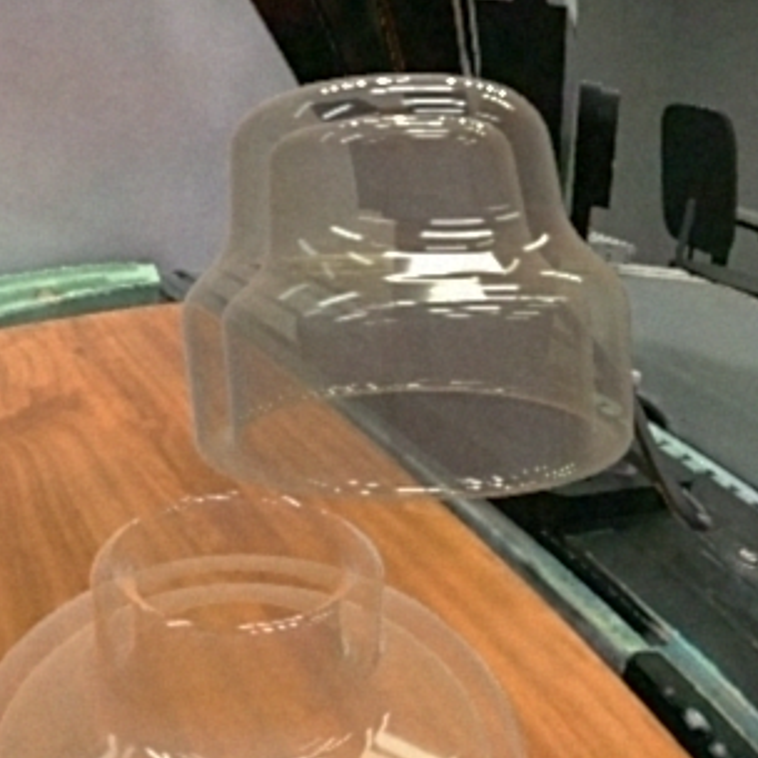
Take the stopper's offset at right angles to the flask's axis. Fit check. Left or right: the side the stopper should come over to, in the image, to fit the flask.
Left
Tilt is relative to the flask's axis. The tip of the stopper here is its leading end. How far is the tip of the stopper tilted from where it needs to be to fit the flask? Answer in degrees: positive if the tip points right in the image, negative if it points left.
+7°
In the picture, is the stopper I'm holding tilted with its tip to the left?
No
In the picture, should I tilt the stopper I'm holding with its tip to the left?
Yes
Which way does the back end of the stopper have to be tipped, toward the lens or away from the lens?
Toward the lens
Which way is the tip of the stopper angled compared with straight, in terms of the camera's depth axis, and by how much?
Toward the camera, 8°
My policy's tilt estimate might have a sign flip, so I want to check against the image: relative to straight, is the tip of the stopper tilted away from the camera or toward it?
The tip is tilted toward the camera.
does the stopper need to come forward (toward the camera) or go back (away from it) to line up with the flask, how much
back, 2.7 mm
